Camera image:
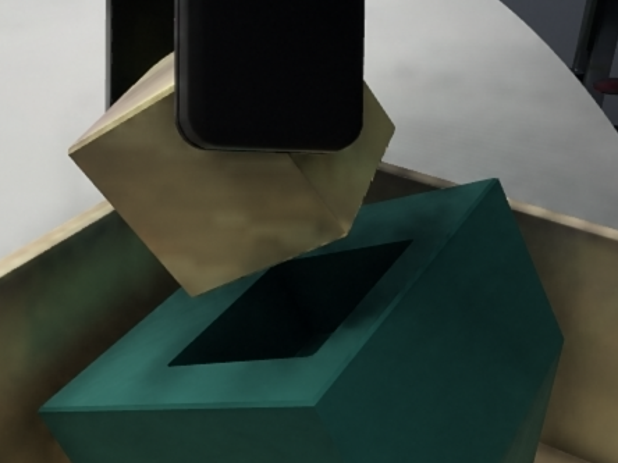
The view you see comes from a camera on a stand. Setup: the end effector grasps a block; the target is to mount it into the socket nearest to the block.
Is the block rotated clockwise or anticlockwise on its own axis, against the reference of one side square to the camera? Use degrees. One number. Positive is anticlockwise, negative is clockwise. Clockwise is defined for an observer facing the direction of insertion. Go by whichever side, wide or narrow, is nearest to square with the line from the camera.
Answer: -35.7

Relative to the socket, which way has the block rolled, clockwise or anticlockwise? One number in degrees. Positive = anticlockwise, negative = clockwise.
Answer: 11.1

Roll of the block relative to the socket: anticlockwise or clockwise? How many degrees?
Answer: 11.1 deg anticlockwise

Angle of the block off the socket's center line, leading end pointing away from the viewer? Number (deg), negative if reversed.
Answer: 3.5

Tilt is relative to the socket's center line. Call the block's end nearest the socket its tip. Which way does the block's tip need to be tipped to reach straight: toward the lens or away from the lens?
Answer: Toward the lens, by 3.5°.

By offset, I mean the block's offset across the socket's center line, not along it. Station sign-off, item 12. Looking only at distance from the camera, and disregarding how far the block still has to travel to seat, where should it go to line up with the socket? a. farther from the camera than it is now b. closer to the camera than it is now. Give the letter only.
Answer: a

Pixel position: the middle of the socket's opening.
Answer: (291, 302)

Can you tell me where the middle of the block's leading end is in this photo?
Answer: (298, 212)

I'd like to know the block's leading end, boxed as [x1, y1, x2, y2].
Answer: [191, 127, 398, 301]

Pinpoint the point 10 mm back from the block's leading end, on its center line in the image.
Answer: (258, 160)

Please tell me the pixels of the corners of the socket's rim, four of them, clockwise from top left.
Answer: (164, 367), (275, 262), (415, 238), (312, 356)

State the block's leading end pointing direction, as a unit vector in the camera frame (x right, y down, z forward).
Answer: [0.55, 0.74, 0.38]

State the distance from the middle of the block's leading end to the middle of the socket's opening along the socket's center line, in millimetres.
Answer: 14.7

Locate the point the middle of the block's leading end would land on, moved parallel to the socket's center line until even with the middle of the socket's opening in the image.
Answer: (339, 293)

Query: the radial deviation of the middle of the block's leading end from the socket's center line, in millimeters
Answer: 9.7
